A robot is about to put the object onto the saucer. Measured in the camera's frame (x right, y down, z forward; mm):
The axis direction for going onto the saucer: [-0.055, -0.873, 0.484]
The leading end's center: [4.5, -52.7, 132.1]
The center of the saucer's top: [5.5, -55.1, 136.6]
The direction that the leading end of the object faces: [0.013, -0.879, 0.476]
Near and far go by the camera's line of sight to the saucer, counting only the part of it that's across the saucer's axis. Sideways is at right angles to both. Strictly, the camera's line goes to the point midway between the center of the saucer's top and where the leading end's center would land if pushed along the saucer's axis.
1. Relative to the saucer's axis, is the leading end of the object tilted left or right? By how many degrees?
right, 4 degrees
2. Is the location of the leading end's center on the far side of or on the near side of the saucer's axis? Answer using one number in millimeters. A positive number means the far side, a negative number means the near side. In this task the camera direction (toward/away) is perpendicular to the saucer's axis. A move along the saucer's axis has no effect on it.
-3
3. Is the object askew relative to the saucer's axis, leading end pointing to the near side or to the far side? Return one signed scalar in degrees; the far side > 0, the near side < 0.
0
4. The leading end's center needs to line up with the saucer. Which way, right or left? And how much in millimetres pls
right, 1 mm
